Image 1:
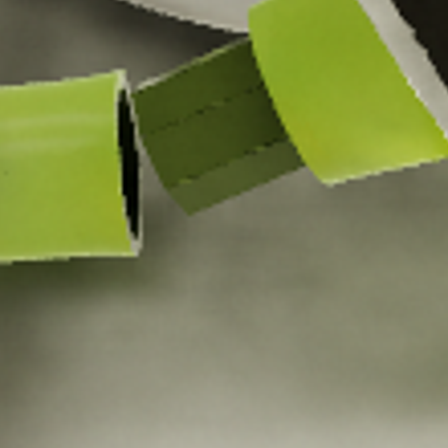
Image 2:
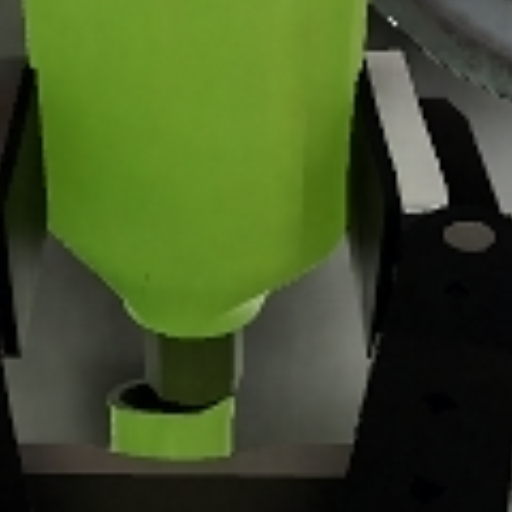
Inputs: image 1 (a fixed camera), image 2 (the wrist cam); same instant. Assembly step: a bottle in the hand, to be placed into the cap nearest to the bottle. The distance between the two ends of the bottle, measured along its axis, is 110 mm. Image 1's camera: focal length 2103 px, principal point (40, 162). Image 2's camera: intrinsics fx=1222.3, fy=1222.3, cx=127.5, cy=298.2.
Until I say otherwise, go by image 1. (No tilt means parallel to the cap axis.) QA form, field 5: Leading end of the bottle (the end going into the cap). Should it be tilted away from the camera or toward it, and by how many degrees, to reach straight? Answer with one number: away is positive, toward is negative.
-10°
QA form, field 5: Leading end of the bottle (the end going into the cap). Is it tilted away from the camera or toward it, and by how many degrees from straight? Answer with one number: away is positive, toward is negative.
10°
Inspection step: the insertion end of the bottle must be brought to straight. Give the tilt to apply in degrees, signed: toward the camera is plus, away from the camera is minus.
10°
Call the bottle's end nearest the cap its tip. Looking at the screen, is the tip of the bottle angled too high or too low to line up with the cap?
Too low
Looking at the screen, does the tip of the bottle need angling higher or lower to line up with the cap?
Higher
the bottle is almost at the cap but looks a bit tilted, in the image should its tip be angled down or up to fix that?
its tip should be angled up.
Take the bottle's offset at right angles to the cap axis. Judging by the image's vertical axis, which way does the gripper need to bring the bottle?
Down
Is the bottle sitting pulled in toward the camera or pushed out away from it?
Pulled in toward the camera, 4.7 mm.
